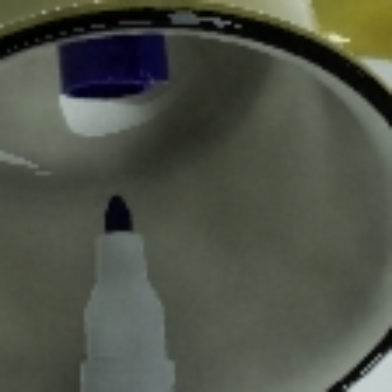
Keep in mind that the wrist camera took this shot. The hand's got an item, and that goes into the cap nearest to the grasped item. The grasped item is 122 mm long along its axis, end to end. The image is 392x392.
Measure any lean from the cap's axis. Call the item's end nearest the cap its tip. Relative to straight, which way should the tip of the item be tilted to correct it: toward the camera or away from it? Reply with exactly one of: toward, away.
toward
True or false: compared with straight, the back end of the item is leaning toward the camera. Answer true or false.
true
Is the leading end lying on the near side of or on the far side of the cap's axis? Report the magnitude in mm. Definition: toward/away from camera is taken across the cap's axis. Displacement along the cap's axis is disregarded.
Unclear from this view: somewhere between 10.0 mm to the near side and 3.0 mm to the far side. A closer look or another angle would help.
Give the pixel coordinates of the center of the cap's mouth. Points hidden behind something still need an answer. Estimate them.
[107, 90]
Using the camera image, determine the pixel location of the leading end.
[116, 195]
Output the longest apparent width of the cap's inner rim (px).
78
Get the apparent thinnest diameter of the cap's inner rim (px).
16
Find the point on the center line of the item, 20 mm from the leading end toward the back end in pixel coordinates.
[124, 311]
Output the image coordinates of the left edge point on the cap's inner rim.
[68, 93]
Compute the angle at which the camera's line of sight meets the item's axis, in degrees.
71
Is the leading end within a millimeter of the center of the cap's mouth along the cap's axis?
No
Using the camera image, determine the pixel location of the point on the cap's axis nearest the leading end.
[116, 200]
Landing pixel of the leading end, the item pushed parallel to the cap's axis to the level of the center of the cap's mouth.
[106, 81]
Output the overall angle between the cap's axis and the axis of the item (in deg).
12
